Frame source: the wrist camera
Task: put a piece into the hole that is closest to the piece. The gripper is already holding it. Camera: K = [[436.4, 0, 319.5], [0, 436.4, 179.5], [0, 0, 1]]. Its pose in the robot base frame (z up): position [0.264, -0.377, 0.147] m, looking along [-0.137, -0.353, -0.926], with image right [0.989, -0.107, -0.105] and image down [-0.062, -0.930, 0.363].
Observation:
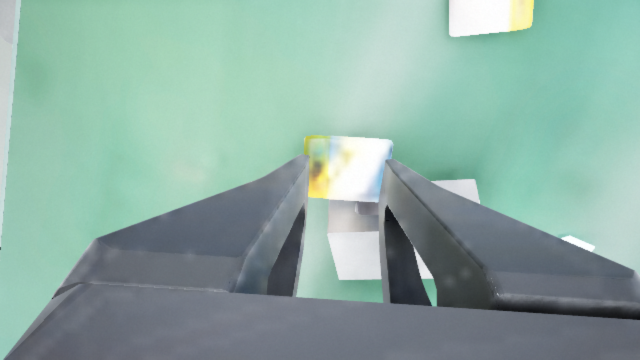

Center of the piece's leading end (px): [343, 198]
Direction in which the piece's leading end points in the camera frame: [-0.03, 0.75, 0.66]
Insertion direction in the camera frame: [0.15, 0.60, 0.78]
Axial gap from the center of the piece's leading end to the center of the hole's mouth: 4.2 mm
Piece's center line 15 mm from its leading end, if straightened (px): [337, 166]
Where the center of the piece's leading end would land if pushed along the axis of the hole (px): [344, 206]

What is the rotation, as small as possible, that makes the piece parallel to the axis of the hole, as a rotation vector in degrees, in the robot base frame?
[12, -5, 8]

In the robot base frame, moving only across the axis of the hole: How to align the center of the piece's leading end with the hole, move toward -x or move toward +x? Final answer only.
+x

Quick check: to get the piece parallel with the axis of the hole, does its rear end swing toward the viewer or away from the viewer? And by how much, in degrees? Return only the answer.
11° toward

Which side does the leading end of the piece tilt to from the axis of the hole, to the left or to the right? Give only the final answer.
Left

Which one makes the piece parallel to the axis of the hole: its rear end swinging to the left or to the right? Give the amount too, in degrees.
10° left

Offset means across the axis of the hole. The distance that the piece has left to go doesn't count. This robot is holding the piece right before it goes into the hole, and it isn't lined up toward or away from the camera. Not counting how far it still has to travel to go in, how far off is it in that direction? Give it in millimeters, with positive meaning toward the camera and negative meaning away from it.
-1.8 mm

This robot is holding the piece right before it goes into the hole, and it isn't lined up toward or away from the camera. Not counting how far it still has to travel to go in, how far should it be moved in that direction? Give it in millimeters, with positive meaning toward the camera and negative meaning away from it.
+1.8 mm

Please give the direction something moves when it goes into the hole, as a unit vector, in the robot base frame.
[0.00, -0.85, -0.52]

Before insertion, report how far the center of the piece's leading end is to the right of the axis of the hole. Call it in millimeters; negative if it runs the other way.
-15.9

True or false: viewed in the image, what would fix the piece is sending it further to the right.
True
